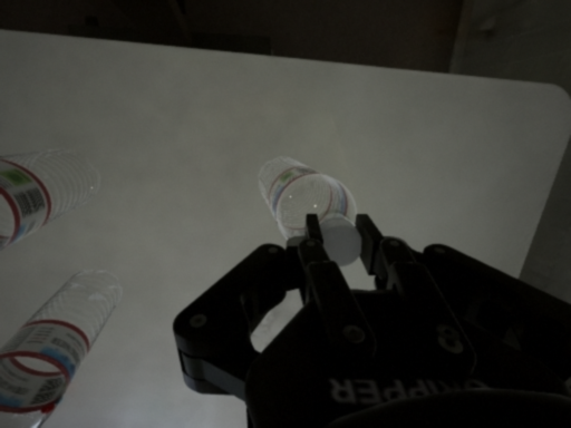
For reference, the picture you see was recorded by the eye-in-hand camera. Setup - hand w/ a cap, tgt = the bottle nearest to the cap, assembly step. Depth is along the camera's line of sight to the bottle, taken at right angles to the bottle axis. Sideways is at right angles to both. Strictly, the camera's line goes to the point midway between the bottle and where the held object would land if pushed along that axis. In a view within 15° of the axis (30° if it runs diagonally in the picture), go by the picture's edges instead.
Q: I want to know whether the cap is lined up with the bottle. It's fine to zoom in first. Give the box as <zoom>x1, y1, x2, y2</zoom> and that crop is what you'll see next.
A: <zoom>280, 180, 400, 300</zoom>
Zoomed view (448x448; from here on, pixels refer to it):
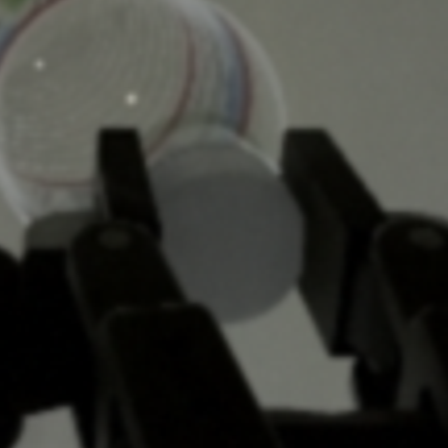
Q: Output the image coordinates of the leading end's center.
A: [207, 218]
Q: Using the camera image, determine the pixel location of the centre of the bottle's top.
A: [195, 187]
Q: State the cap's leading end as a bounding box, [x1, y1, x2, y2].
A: [126, 141, 288, 291]
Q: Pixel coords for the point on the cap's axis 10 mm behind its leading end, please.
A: [218, 240]
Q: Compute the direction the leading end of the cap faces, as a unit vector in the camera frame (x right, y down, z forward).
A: [0.01, -0.29, 0.96]
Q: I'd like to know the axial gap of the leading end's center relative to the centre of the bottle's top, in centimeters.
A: 1.2 cm
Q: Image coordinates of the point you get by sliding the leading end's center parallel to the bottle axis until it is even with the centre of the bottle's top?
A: [181, 192]
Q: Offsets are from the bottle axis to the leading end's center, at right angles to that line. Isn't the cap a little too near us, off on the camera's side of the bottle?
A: Yes
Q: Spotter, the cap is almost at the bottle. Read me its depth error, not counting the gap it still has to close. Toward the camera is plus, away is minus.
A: +1 mm
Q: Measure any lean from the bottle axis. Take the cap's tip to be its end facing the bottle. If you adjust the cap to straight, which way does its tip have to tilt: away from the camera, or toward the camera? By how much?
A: Toward the camera, 11 degrees
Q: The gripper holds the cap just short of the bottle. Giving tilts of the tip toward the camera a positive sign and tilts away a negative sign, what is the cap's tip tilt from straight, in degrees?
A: -11°
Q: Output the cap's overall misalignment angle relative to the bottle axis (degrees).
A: 13°
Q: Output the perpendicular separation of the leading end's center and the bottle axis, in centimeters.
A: 0.3 cm
